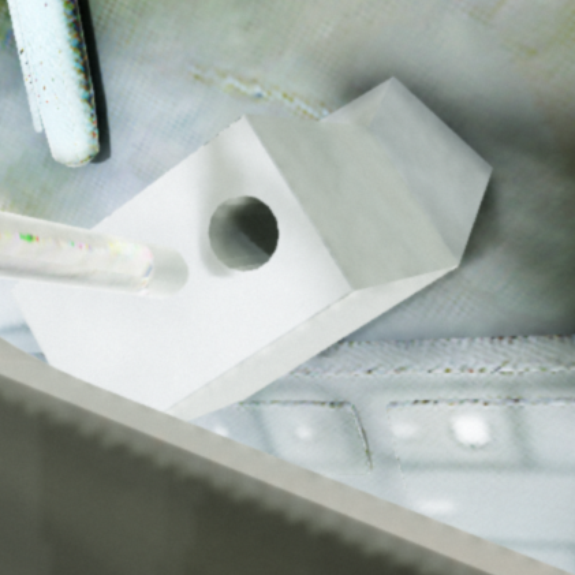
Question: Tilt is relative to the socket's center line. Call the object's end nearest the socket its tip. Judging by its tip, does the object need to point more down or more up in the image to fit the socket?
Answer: up

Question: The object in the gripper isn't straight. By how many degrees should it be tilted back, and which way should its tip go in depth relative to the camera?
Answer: 3°, tip toward the camera

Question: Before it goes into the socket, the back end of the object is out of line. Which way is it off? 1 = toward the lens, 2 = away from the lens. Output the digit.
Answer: 1

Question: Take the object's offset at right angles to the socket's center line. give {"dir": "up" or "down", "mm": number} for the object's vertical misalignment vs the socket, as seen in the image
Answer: {"dir": "down", "mm": 4.1}

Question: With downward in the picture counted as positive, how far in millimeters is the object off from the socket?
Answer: +4.1 mm

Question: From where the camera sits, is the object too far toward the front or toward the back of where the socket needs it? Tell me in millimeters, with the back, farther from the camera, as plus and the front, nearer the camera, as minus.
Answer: +3.1 mm

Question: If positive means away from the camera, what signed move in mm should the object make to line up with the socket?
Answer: -3.1 mm

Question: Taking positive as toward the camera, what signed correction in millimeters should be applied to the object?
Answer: +3.1 mm
